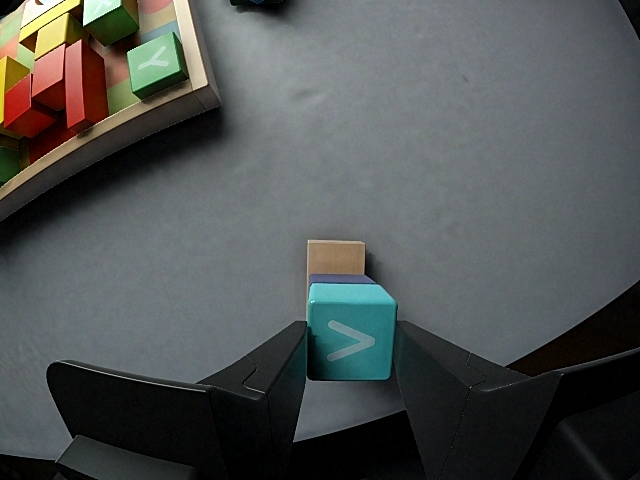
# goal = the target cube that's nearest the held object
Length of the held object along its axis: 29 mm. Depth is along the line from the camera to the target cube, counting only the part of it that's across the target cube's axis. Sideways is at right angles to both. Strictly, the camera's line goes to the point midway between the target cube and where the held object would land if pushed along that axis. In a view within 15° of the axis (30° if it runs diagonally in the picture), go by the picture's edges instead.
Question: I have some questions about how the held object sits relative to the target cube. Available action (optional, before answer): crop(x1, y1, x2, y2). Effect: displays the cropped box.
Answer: crop(280, 260, 400, 380)
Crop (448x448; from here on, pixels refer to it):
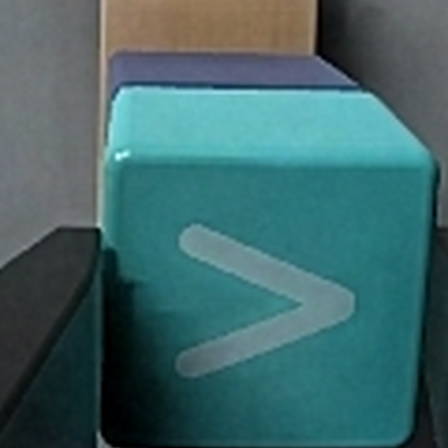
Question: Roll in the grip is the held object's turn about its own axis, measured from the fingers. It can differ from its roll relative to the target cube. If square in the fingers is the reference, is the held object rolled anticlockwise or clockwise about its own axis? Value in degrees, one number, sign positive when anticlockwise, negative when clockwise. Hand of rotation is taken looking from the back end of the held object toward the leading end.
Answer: -1.0
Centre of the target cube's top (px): (239, 212)
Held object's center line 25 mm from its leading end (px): (263, 294)
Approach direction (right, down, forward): [-0.05, -0.02, 1.00]
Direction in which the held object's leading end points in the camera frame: [0.00, -0.05, 1.00]
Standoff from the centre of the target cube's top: 3.0 mm
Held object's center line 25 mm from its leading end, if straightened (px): (277, 287)
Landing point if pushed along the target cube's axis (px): (239, 209)
